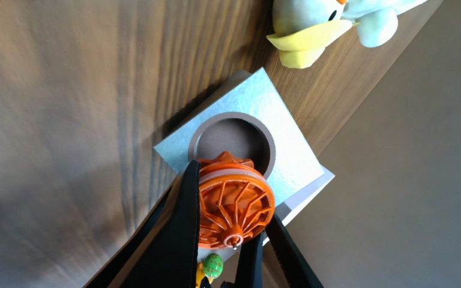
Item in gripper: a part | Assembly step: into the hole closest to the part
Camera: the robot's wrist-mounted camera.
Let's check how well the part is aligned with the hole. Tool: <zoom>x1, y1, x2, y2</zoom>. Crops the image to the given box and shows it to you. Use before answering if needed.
<zoom>90, 30, 300, 240</zoom>
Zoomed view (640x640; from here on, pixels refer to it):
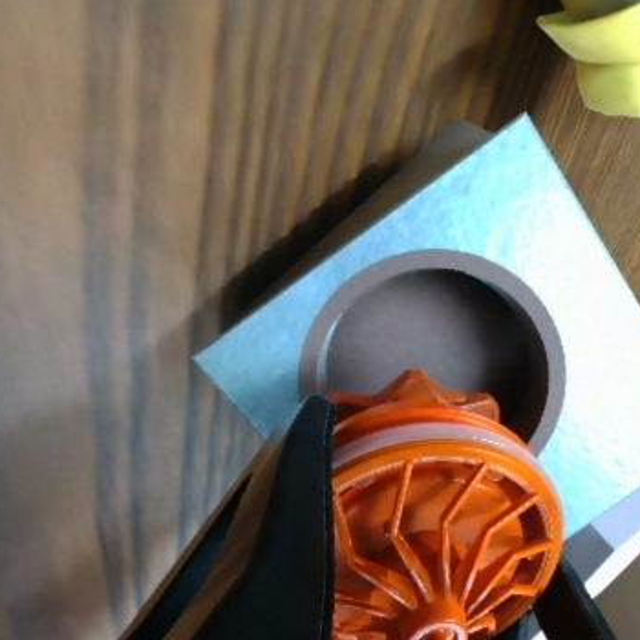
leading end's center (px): x=402, y=476
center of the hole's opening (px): x=435, y=386
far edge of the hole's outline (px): x=450, y=492
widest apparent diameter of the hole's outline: 234 px
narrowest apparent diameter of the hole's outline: 224 px
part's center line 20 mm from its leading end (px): x=418, y=552
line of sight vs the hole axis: 17°
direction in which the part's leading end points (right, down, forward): [-0.19, -0.40, 0.90]
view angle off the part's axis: 40°
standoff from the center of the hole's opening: 14.1 mm
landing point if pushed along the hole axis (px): x=400, y=448
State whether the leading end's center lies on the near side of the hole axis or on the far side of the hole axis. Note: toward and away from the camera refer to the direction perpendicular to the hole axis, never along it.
far side
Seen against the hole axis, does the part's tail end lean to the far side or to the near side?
far side
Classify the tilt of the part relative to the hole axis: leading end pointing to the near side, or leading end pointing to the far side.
near side
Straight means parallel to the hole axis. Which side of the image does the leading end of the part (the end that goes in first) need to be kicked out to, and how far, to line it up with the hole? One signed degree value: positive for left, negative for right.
-5°
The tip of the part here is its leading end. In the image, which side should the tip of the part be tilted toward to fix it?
Right
